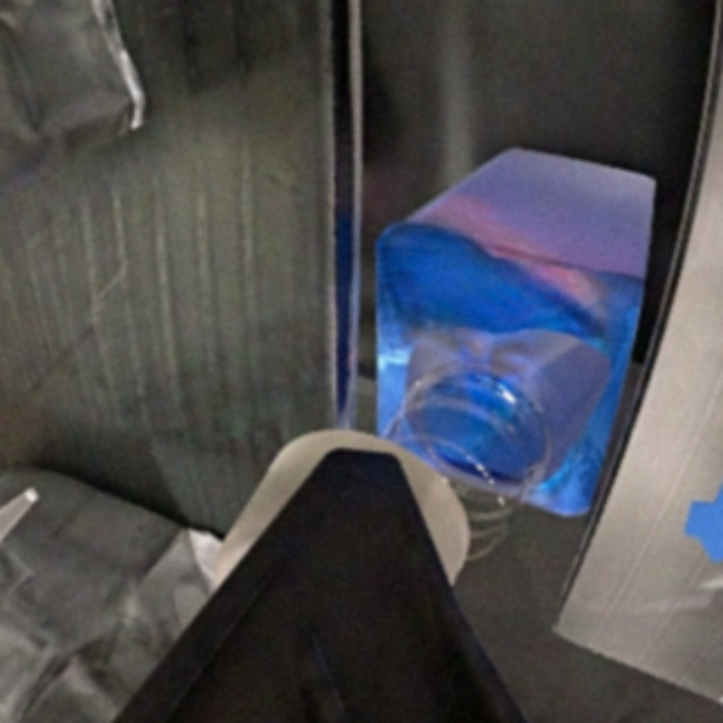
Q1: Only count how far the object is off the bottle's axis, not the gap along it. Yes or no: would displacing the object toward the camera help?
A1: No
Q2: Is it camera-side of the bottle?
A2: Yes.
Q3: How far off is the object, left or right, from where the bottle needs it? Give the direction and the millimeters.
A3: 10.1 mm left
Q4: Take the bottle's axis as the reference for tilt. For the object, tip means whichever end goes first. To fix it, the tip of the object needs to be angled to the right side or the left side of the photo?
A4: It needs to be angled to the right side.
